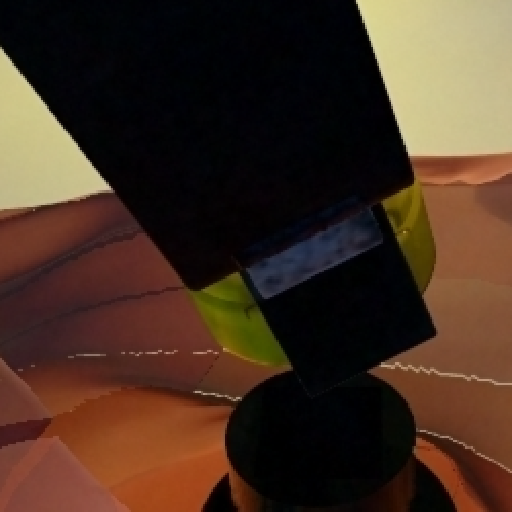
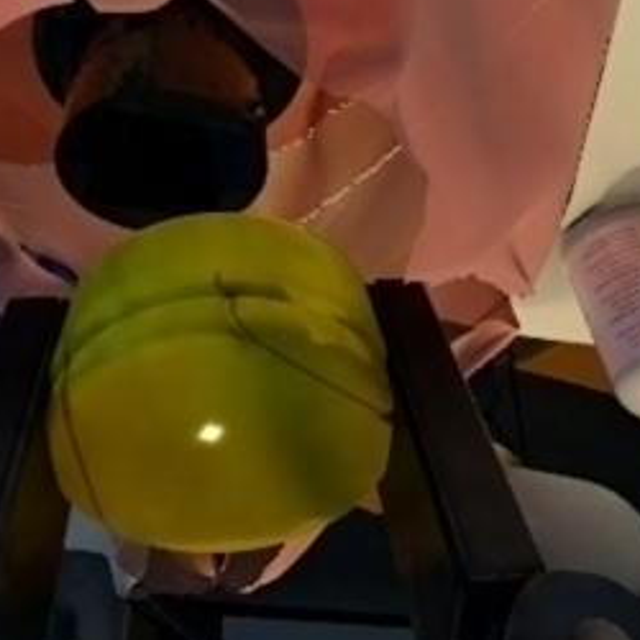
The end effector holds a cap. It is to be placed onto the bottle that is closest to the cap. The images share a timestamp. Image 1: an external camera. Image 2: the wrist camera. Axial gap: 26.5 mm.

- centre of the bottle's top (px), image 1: (320, 430)
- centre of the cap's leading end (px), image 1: (318, 274)
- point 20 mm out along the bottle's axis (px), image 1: (314, 343)
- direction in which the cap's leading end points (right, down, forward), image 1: [0.27, 0.76, 0.59]
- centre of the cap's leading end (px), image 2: (222, 336)
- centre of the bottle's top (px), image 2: (162, 169)
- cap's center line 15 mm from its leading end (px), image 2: (223, 438)
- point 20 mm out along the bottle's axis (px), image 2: (153, 280)
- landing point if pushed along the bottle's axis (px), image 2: (222, 182)
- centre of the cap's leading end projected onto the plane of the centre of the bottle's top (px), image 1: (325, 390)

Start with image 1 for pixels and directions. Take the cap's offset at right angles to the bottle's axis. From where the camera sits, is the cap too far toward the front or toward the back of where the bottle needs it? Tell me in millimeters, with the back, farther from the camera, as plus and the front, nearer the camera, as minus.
+9.6 mm

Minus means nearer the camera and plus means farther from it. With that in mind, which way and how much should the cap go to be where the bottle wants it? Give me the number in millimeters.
-9.6 mm

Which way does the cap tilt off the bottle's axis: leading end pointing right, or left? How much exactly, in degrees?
right, 14.5 degrees

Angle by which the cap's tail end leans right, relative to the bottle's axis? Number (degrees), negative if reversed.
-14.5

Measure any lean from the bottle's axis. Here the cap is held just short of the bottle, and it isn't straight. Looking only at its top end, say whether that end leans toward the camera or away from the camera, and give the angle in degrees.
Toward the camera, 2.5°

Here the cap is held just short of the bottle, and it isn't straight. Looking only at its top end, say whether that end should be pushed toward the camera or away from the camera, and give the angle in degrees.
Away from the camera, 2.5°
